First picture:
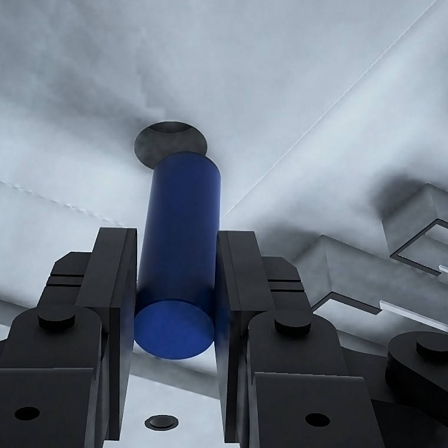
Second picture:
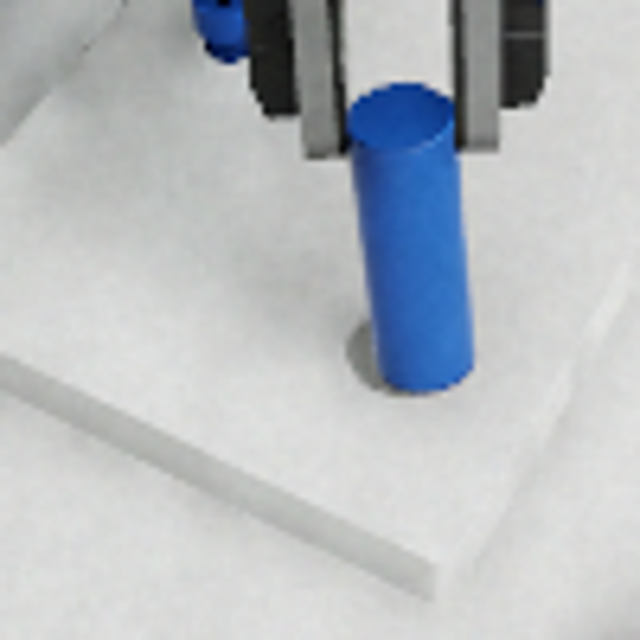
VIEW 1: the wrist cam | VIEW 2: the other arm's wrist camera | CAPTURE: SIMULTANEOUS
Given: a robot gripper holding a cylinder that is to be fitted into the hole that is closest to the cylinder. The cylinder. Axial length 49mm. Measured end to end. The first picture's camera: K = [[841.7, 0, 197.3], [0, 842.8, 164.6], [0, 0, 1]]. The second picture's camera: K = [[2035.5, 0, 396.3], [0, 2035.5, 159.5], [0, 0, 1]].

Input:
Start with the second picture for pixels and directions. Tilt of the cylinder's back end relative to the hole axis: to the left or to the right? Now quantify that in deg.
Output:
left, 5 degrees
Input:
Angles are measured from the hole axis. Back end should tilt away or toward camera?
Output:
toward
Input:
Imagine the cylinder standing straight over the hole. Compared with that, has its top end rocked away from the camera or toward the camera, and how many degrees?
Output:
Away from the camera, 12 degrees.
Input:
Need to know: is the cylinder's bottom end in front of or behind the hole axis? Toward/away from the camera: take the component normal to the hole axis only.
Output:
in front
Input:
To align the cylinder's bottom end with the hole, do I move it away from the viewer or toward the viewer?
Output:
away
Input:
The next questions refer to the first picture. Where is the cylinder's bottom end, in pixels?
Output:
(186, 178)
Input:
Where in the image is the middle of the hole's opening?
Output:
(170, 148)
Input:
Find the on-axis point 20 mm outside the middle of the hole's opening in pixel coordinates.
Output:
(171, 213)
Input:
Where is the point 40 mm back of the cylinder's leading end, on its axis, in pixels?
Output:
(176, 297)
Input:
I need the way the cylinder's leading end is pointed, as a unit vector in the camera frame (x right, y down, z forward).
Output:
[0.04, -0.57, 0.82]
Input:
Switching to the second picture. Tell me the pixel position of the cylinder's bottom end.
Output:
(425, 360)
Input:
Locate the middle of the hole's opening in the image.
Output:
(400, 351)
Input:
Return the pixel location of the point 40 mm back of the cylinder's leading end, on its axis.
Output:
(404, 164)
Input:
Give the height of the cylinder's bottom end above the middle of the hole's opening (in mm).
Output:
4.9 mm
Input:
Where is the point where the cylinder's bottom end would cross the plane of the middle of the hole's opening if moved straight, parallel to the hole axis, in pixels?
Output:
(425, 377)
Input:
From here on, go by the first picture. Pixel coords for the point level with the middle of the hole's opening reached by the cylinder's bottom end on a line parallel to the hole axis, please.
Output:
(186, 163)
